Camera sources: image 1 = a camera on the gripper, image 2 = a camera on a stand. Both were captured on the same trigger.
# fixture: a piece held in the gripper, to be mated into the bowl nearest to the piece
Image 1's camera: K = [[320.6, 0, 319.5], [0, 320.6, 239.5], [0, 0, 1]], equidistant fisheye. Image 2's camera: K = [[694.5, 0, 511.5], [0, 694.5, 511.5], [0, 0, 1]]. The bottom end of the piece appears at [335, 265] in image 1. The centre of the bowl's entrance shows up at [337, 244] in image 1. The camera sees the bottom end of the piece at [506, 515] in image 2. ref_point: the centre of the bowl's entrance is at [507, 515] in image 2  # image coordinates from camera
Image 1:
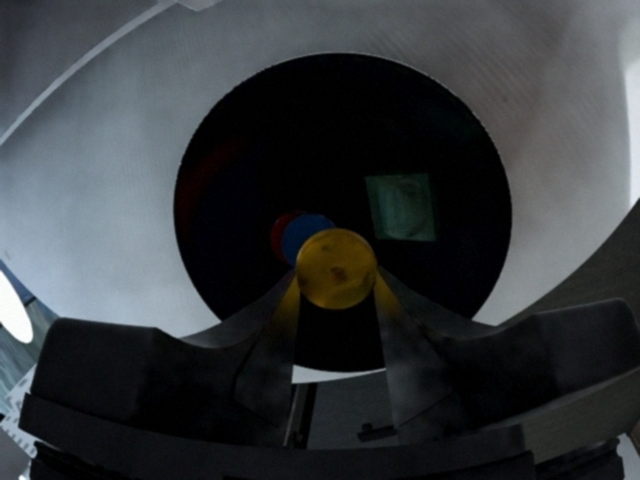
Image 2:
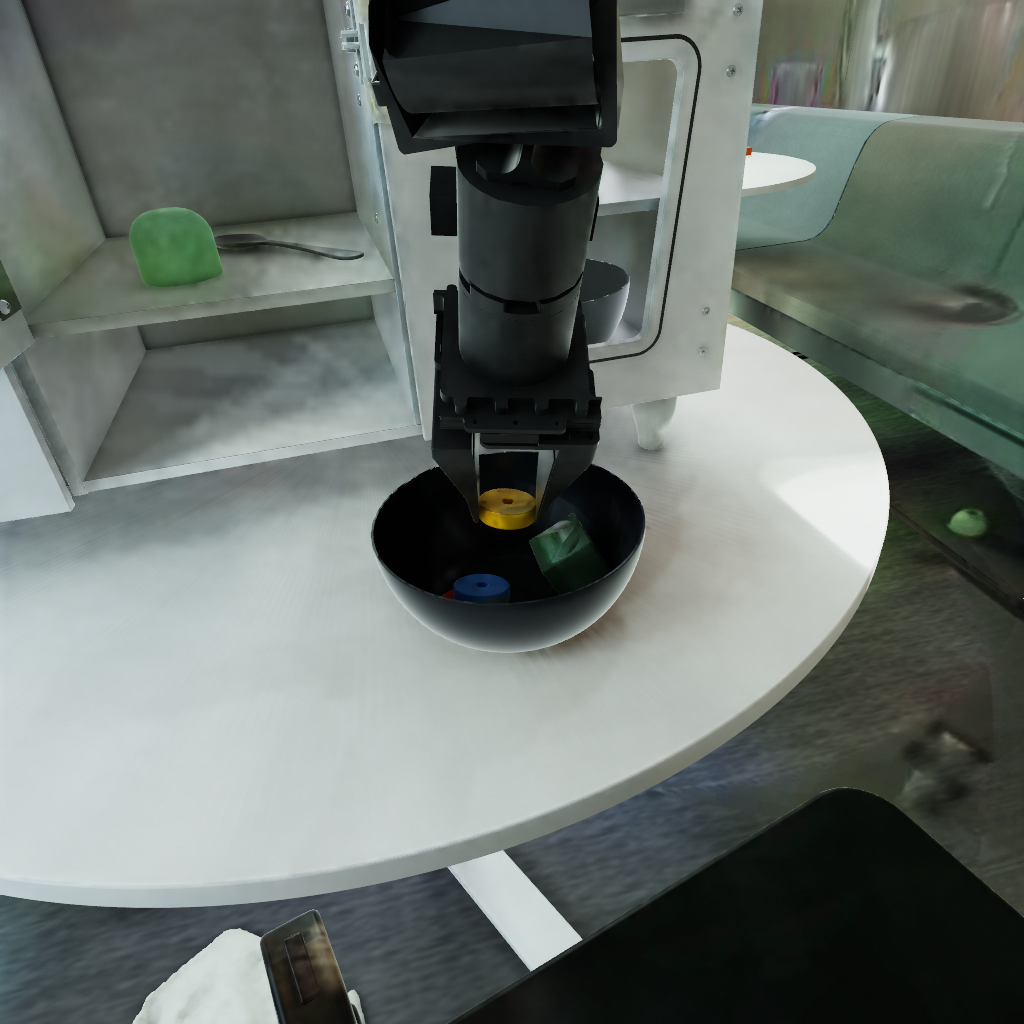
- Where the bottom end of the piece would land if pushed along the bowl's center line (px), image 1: [336, 260]
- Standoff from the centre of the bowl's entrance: 5.3 mm
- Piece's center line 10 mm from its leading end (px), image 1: [336, 274]

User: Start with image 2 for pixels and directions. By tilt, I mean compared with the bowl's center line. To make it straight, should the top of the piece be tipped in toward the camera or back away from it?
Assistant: It should be tipped 4 degrees in toward the camera.
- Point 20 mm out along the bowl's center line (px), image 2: [505, 488]
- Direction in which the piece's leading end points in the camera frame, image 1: [0.00, -0.33, 0.95]

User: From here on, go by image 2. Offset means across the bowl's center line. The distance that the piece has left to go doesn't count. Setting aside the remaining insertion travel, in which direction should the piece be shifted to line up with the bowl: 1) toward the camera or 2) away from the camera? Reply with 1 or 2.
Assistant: 2

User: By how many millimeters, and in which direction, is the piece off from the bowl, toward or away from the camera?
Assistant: 8.3 mm toward the camera
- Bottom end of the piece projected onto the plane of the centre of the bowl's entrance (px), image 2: [507, 522]
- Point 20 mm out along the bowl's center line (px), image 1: [334, 264]
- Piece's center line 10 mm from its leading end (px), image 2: [507, 501]
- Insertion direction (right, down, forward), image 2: [0.05, 0.84, 0.55]

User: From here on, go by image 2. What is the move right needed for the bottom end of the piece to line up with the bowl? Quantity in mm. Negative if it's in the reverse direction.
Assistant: 0.6
